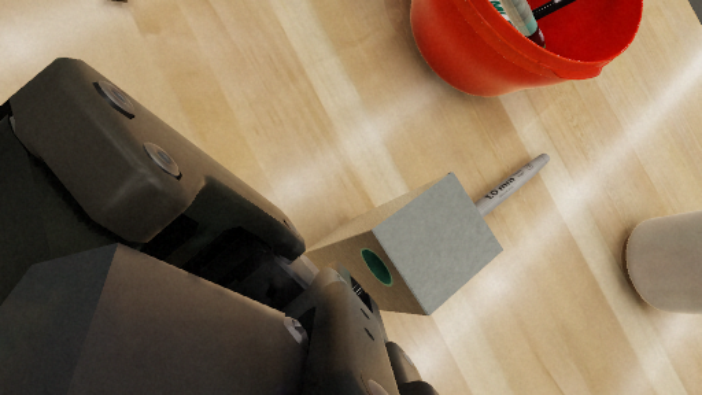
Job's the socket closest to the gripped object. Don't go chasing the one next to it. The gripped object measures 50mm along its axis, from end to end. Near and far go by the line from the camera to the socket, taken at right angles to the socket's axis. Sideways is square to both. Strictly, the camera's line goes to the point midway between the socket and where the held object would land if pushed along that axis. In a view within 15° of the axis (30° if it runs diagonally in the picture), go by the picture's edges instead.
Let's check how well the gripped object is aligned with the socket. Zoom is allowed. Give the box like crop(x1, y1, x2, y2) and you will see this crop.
crop(320, 190, 460, 330)
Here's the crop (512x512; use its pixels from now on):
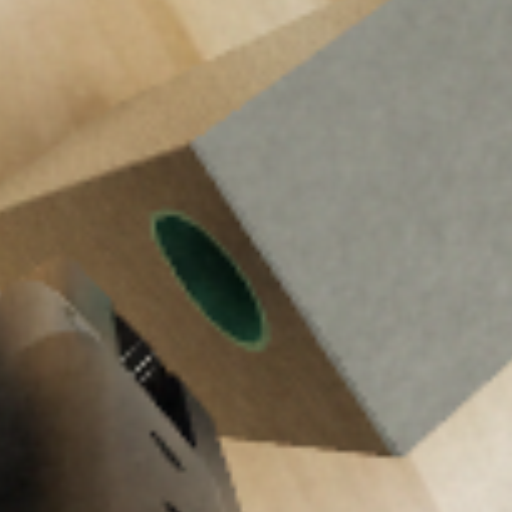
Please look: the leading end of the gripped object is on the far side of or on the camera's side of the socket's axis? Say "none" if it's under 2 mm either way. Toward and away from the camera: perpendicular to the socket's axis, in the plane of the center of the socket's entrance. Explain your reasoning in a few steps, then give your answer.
Leading end at [126, 343], socket at [207, 277]
Gap along the axis ≈ 10.6 mm
Pushed straight in, it lands at [209, 280]
Its miss has a component of 0.1 px towards the camera
Scale that way ≈ 3.53 px/mm
Offset = 0.1 / 3.53 = 0.0 mm
=> none
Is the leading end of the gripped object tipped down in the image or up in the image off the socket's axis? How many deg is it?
Up, 7°
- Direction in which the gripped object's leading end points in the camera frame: [0.70, -0.61, 0.38]
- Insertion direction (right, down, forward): [0.77, -0.51, 0.39]
